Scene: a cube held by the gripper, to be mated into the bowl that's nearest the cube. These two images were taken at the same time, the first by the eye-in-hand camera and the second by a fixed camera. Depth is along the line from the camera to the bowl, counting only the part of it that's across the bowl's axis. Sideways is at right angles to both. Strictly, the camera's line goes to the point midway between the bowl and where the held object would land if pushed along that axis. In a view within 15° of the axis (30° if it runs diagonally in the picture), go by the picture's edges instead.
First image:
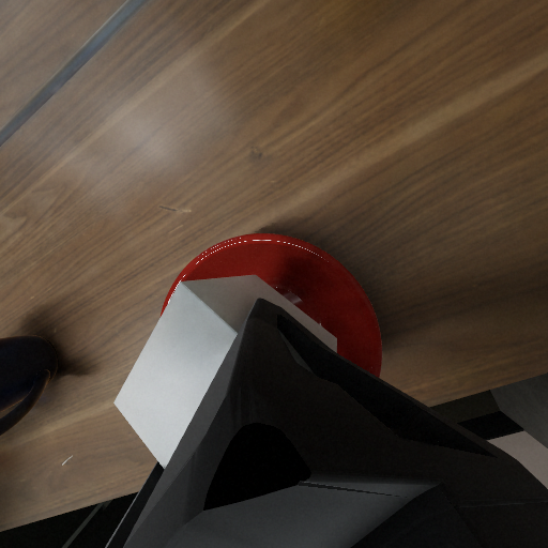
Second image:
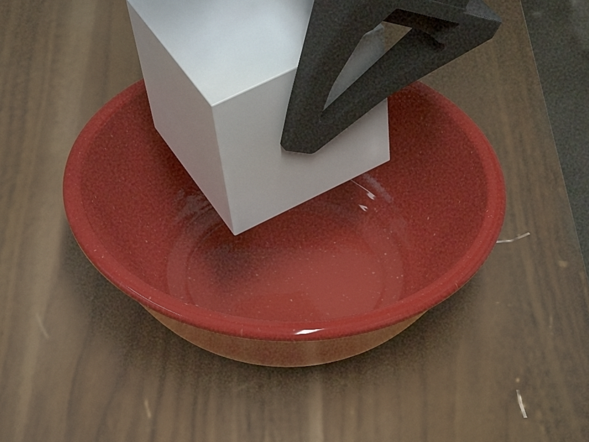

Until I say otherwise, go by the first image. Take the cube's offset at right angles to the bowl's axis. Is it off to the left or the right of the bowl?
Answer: right
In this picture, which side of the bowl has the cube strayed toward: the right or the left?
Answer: It has strayed toward the right.
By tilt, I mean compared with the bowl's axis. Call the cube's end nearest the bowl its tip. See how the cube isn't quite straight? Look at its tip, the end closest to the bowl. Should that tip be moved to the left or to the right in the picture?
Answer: Left
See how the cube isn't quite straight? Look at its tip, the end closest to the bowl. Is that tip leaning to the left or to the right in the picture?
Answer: Right
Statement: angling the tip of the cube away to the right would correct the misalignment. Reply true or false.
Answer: false
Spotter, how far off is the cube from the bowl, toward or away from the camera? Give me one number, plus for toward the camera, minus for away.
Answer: +11 mm
